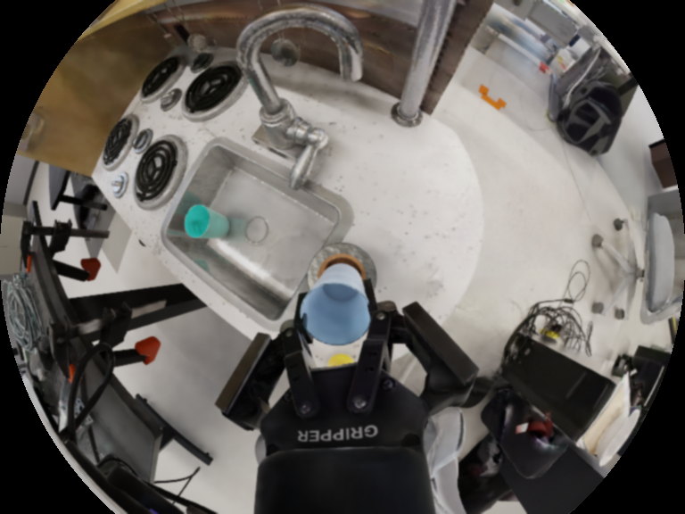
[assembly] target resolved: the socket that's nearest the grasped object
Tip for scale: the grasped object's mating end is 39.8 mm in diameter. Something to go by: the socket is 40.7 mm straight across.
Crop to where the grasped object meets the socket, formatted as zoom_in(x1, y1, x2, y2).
zoom_in(300, 250, 400, 350)
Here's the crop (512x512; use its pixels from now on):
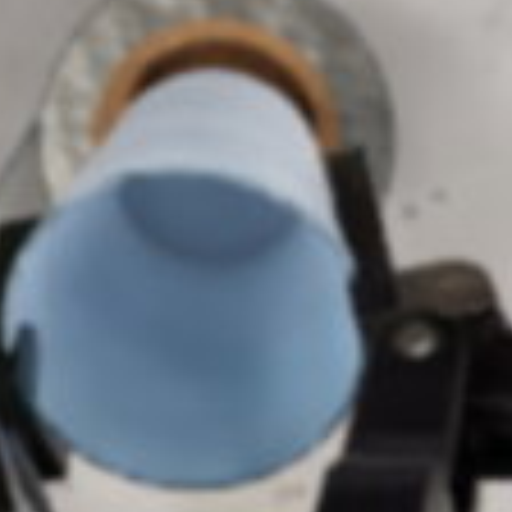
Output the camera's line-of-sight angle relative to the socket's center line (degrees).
5
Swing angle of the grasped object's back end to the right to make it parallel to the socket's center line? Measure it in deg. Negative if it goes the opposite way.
0
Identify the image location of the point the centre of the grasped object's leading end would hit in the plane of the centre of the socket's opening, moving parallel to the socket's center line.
(218, 160)
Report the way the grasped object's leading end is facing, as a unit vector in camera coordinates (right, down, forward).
[0.05, -0.23, 0.97]
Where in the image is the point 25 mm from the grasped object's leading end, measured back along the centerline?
(204, 221)
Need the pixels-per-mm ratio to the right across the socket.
5.1
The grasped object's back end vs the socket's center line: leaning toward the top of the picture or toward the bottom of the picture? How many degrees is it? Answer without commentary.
14 degrees down
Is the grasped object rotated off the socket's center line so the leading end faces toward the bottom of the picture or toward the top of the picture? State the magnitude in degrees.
14 degrees up
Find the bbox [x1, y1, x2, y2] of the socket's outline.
[112, 38, 319, 244]
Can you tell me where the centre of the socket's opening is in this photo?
(215, 142)
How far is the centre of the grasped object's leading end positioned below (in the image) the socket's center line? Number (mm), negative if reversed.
4
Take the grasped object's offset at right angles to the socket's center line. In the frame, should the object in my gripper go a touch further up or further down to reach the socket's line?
up
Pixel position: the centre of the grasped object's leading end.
(213, 169)
